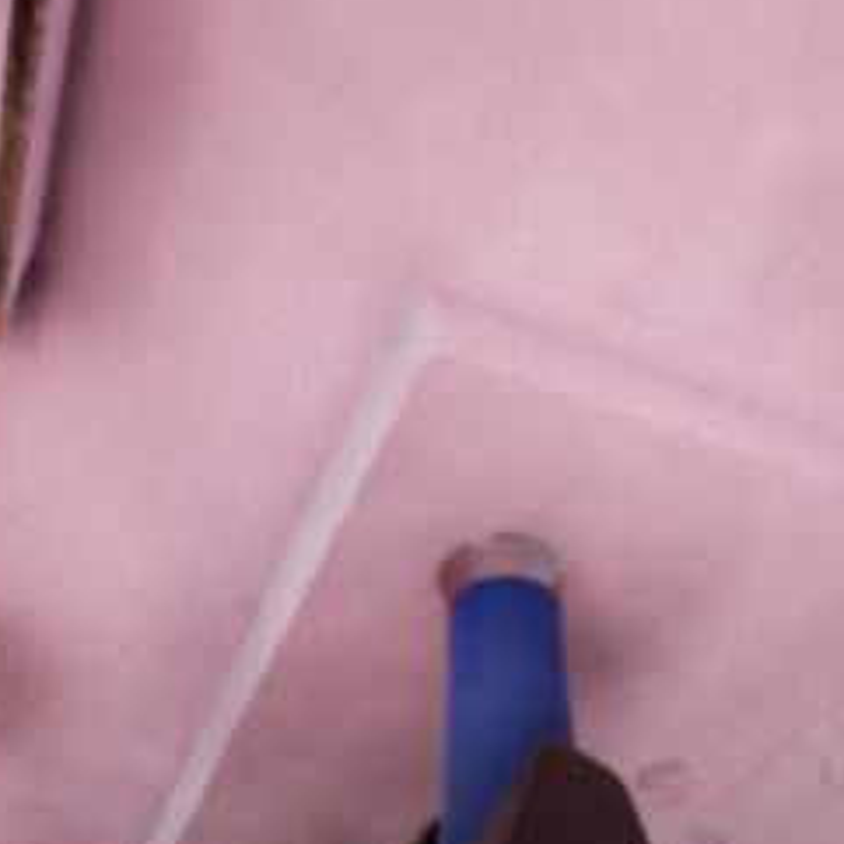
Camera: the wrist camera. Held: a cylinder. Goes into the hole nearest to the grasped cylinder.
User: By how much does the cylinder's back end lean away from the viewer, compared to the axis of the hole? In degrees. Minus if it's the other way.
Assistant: -5

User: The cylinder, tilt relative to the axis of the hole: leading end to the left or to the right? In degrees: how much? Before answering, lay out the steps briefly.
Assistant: Leading end at [505, 614]
20 mm back along its center line: [509, 741]
If it were straight, that would be at [535, 744]
The difference has a component of 24.8 px to the left
At about 8.48 px/mm, that's 24.8 / 8.48 = 2.9 mm
Its back end leans asin(2.9 / 20) = 8° that way, so its leading end points to the right
Final answer: Right, 8 deg
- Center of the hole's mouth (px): [498, 575]
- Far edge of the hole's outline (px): [506, 612]
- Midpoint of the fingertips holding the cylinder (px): [521, 789]
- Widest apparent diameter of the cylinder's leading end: 117 px
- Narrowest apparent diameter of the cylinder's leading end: 78 px
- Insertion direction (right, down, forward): [-0.18, -0.73, 0.66]
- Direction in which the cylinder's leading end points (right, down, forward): [-0.03, -0.70, 0.71]
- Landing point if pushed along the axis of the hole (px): [496, 574]
